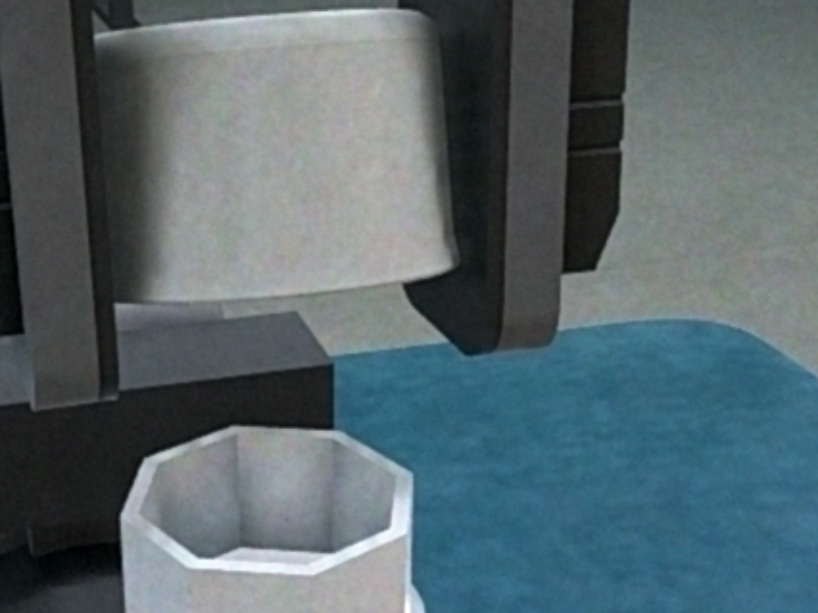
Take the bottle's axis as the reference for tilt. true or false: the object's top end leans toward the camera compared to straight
false

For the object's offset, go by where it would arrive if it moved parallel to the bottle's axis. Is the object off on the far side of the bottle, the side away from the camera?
Yes

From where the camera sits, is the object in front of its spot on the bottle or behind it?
behind

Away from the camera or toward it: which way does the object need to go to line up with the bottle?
toward

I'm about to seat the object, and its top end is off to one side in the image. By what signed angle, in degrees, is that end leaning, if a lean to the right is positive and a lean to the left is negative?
-4°
